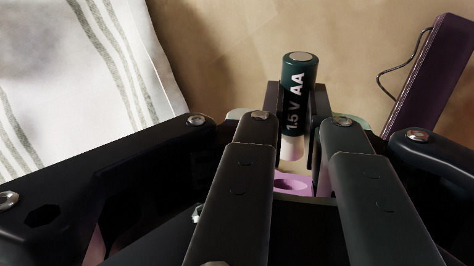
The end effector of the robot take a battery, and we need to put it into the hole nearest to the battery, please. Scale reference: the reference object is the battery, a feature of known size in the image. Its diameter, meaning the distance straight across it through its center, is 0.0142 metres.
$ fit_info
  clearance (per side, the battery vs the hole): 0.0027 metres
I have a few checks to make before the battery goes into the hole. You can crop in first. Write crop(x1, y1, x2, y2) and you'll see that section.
crop(220, 50, 380, 210)
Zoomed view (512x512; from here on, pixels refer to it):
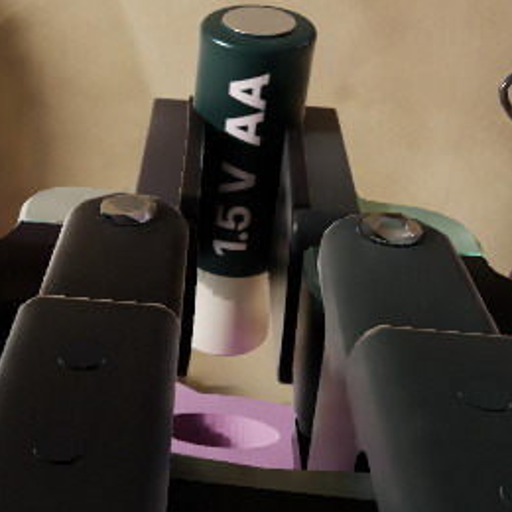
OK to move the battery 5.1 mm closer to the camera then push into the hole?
No. That move goes the wrong way. Swing the battery's back end 3 degrees left and 30 degrees farther from the camera, pivoting on its leading end. Shift the battery 5.1 mm farther from the camera. Then push it straight in.
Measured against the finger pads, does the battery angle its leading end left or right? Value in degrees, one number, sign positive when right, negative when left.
0
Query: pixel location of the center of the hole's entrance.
(216,429)
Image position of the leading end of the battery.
(219,334)
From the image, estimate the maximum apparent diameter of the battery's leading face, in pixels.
89
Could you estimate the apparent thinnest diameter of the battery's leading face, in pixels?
56
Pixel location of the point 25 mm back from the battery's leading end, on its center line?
(237,196)
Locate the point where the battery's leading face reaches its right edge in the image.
(264,339)
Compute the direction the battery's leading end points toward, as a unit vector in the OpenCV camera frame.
[0.01, 0.80, 0.59]
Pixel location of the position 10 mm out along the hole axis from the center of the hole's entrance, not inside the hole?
(220,368)
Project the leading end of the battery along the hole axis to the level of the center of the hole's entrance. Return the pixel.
(213,438)
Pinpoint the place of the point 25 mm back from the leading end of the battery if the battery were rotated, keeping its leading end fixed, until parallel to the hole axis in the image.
(230,171)
